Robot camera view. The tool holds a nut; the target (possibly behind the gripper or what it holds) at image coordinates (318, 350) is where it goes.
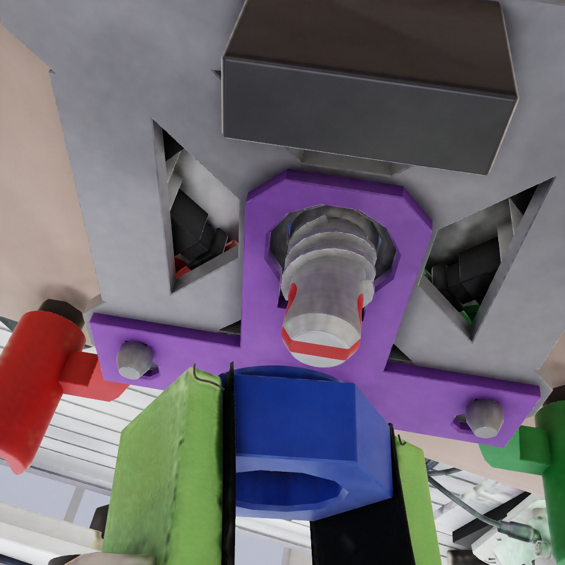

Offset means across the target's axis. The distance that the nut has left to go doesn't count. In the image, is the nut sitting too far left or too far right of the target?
Left
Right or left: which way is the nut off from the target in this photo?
It's off to the left.
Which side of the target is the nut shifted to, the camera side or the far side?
The camera side, 8 mm.
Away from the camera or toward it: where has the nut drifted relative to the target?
Toward it
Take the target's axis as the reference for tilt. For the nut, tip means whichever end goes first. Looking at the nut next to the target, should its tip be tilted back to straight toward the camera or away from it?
Its tip should be tilted back away from the camera.
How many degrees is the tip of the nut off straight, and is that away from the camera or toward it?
8°, toward the camera
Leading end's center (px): [278, 398]
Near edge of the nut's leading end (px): [283, 361]
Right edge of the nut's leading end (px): [359, 402]
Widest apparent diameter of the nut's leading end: 163 px
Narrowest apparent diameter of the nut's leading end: 66 px
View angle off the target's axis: 54°
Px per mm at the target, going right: 5.1
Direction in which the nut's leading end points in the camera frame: [0.04, -0.83, 0.56]
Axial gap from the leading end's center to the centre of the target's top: 17 mm
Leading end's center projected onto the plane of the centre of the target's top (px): [292, 322]
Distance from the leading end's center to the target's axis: 10 mm
